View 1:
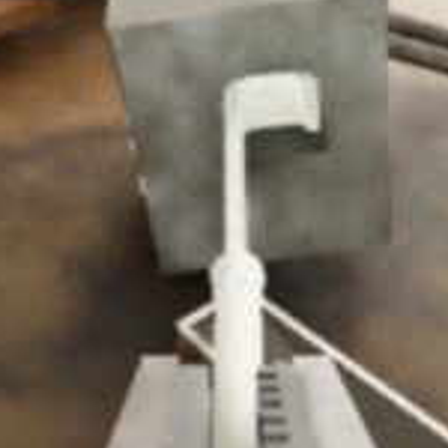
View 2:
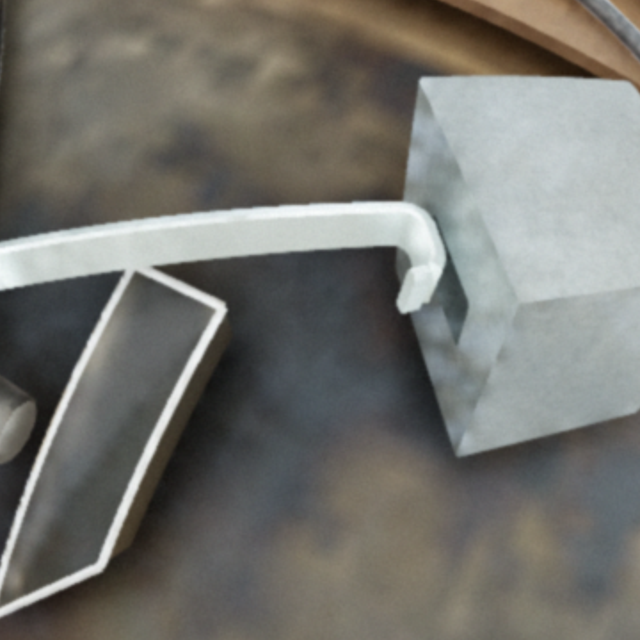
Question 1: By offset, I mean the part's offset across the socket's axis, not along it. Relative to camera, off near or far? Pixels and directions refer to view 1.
Near
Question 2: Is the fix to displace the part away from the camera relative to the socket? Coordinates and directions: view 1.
Yes
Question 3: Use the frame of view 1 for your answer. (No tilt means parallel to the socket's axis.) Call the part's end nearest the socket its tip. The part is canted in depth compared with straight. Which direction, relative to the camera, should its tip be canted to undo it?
Toward the camera
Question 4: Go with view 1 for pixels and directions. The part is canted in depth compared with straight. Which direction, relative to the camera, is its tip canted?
Away from the camera
